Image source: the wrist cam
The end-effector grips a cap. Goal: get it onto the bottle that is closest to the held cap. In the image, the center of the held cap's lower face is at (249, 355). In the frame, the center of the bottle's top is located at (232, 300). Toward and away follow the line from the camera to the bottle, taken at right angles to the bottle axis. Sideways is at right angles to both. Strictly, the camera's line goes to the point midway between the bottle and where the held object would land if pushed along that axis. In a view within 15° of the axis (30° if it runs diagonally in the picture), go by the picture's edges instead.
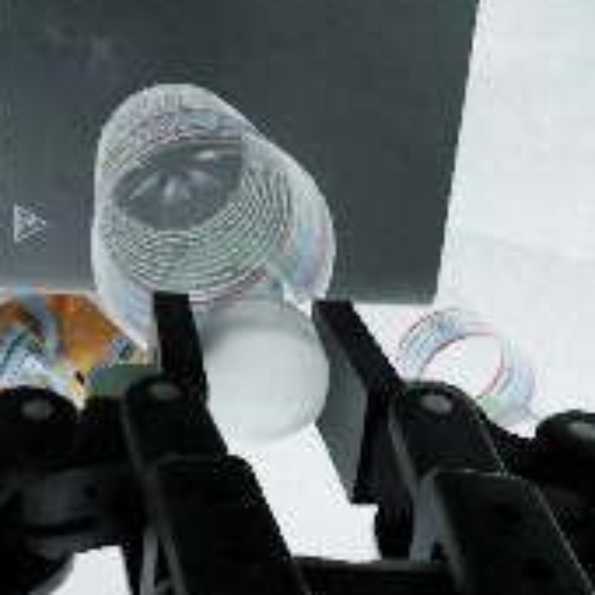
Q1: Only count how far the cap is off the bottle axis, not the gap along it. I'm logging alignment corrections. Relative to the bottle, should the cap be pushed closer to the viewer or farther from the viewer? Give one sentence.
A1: It should be pushed closer to the viewer.
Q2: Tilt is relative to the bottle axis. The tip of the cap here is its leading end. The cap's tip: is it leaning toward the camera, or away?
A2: toward
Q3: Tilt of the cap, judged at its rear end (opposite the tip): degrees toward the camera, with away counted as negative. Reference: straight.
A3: -9°
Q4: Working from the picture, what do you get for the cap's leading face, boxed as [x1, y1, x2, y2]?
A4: [179, 294, 320, 412]
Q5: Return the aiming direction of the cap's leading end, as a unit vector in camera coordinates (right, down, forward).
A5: [0.01, -0.40, 0.92]
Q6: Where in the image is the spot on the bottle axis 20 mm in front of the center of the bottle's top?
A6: (246, 337)
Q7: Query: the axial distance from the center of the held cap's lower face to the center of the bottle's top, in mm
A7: 20
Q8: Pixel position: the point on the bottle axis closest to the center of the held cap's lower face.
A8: (247, 338)
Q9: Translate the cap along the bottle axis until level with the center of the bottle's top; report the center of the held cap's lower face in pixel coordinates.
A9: (234, 315)
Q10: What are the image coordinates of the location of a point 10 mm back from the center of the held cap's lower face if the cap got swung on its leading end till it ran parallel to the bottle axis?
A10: (258, 378)
